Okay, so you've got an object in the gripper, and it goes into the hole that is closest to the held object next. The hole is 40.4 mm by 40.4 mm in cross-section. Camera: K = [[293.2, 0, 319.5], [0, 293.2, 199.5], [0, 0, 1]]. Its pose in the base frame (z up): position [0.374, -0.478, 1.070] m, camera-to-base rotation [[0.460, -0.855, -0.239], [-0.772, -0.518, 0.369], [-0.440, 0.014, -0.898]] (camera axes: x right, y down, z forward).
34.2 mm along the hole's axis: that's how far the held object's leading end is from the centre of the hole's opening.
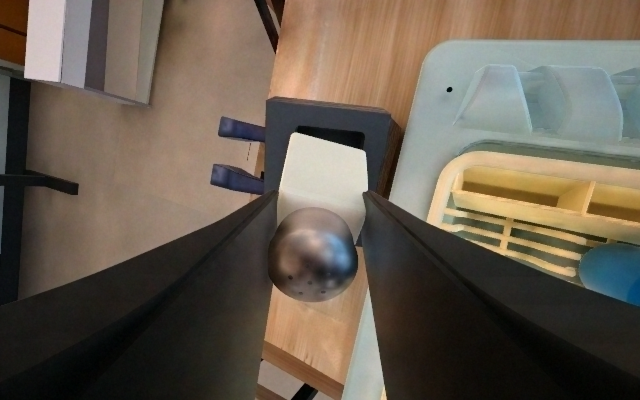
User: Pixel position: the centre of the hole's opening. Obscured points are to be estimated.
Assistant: (326, 162)

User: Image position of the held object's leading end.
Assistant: (320, 175)

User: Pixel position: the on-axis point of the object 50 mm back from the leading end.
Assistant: (314, 229)

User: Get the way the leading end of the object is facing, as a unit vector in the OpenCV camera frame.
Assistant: [0.04, -0.43, 0.90]

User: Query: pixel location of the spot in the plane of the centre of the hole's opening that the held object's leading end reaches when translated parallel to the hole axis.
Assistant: (321, 156)

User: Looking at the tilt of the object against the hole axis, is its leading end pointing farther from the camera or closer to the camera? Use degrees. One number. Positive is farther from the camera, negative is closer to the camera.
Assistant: -2

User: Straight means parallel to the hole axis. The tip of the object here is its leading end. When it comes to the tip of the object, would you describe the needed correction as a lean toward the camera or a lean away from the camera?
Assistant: Away

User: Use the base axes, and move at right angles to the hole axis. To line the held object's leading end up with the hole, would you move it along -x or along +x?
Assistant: -x

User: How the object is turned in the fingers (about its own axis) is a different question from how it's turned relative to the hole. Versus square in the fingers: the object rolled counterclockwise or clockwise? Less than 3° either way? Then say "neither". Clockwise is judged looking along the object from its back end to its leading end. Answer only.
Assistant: clockwise

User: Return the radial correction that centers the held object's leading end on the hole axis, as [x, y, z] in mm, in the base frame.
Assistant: [-1.8, -3.5, -2.5]

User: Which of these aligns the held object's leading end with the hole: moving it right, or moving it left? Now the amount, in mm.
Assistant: right, 3.2 mm

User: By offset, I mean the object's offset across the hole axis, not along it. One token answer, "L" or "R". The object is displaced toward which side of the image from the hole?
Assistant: L

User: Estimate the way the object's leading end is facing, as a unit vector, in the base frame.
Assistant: [0.17, 0.53, -0.83]

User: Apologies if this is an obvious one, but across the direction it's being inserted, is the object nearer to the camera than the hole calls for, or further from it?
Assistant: nearer

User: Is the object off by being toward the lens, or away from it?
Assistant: Toward the lens, 3.4 mm.

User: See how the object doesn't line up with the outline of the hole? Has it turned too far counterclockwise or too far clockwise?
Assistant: clockwise

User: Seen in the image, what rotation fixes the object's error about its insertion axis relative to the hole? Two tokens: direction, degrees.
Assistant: anticlockwise 9

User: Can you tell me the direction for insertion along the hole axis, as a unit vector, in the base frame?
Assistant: [0.14, 0.52, -0.84]

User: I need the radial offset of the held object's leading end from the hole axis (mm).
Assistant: 4.7 mm
